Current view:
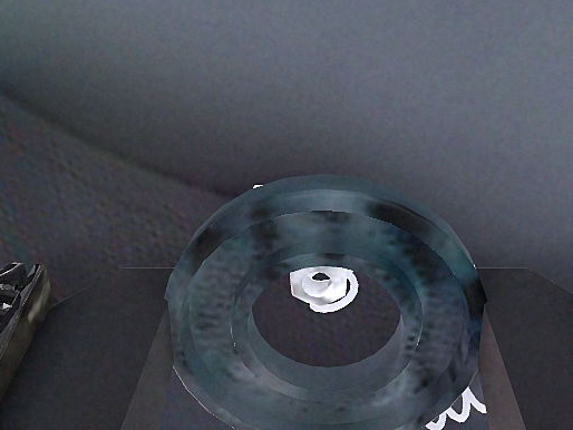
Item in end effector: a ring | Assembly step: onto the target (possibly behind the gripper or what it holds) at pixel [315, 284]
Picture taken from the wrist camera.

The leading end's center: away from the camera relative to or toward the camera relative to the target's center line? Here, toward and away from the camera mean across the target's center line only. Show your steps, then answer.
Leading end at (326,309), target at (315,284)
Gap along the axis ≈ 8.1 mm
Pushed straight on, it lands at (331,276)
Its miss has a component of 10.6 px toward the camera
Scale that way ≈ 4.97 px/mm
Offset = 10.6 / 4.97 = 2.1 mm
Final answer: toward
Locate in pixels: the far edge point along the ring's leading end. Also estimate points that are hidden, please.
(307,423)
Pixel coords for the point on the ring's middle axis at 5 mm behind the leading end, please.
(325,331)
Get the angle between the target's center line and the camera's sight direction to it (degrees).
38°
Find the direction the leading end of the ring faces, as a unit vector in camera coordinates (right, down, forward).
[0.00, -0.39, 0.92]
